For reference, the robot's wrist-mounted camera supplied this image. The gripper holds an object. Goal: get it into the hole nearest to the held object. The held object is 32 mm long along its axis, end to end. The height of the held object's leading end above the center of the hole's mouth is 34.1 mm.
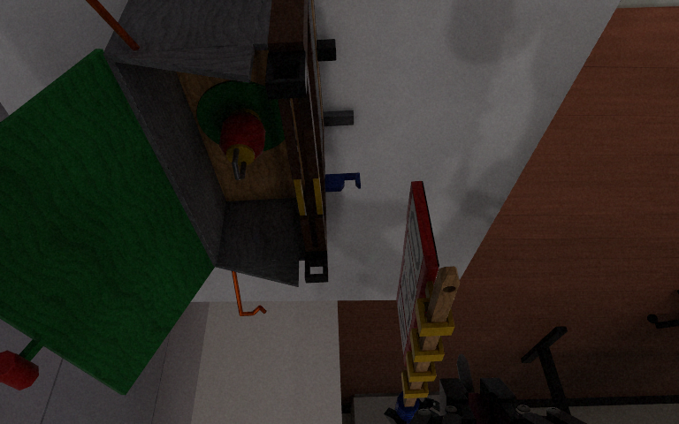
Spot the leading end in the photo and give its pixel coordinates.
(460, 354)
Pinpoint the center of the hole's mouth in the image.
(449, 289)
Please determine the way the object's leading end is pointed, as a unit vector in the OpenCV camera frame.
[0.00, -0.75, 0.67]
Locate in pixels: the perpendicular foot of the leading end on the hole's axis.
(462, 356)
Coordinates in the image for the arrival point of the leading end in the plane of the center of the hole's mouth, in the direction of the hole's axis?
(447, 286)
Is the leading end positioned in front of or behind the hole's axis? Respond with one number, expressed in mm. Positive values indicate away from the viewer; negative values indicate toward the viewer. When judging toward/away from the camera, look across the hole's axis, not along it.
-3.3
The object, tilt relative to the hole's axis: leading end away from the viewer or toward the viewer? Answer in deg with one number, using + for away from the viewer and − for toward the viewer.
5.3
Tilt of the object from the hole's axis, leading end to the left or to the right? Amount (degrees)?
Right, 0.6 degrees
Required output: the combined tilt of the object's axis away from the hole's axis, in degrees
5.3 degrees
